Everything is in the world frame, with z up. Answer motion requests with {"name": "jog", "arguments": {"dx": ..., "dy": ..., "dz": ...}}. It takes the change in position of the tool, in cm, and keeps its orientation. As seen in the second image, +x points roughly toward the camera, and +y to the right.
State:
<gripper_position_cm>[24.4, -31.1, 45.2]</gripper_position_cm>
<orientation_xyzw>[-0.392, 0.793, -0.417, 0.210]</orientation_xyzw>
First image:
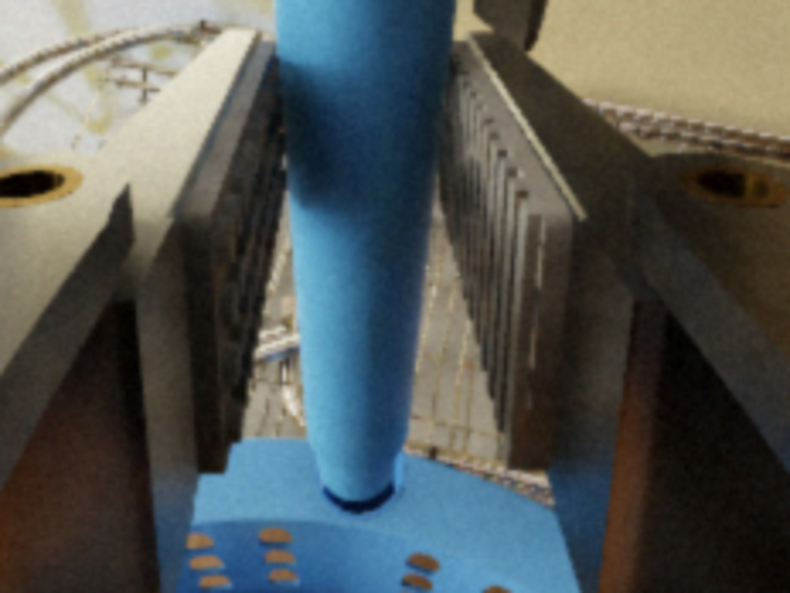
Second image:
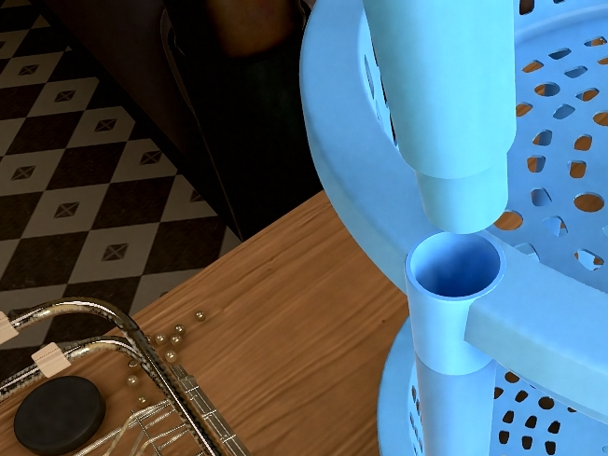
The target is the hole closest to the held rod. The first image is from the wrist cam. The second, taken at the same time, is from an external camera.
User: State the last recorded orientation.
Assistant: [-0.392, 0.793, -0.417, 0.210]
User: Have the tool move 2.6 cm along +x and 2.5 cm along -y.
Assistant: {"name": "jog", "arguments": {"dx": 2.6, "dy": -2.5, "dz": 0.0}}
